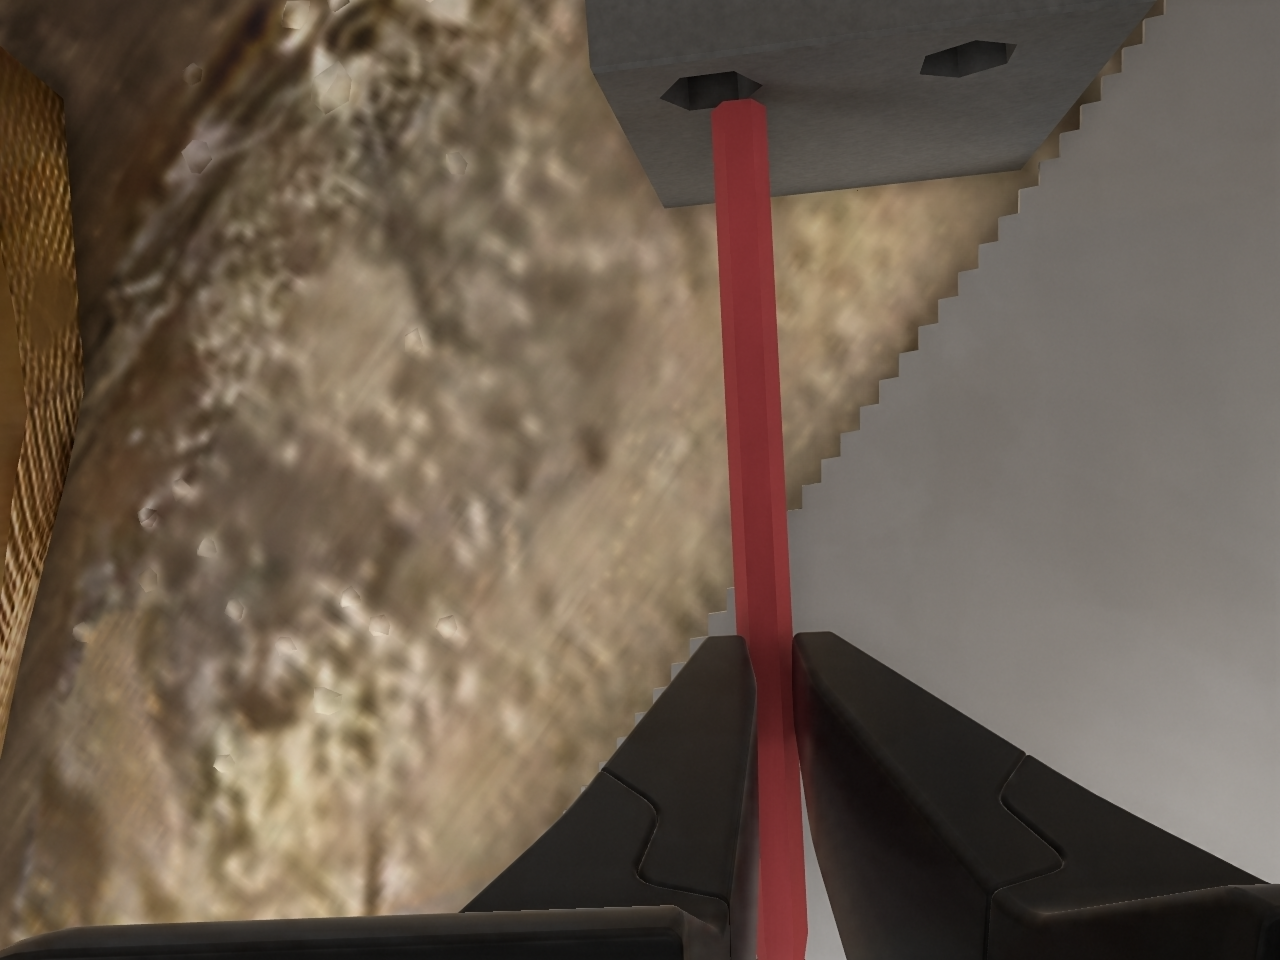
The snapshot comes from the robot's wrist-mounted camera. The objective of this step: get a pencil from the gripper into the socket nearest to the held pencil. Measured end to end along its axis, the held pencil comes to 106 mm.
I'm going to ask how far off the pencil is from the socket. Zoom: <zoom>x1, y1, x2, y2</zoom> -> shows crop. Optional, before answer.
<zoom>590, 30, 930, 370</zoom>
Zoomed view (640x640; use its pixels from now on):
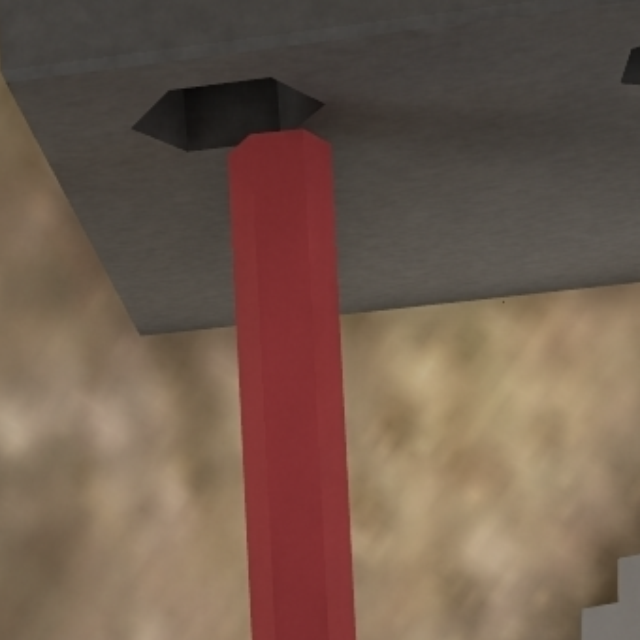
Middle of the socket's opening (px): [227, 116]
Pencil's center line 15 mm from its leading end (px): [291, 403]
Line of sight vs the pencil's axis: 68°
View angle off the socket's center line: 71°
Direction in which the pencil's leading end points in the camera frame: [-0.05, -1.00, 0.04]
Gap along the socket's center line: 2.2 mm
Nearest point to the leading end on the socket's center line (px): [230, 153]
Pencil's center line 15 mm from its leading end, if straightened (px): [297, 406]
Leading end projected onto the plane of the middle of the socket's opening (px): [276, 111]
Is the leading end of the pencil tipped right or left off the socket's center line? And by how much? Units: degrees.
1° right
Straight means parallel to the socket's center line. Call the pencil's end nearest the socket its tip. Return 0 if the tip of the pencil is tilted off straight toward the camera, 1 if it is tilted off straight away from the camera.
1
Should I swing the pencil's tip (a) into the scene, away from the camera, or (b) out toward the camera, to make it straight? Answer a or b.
b
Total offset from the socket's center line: 2.9 mm
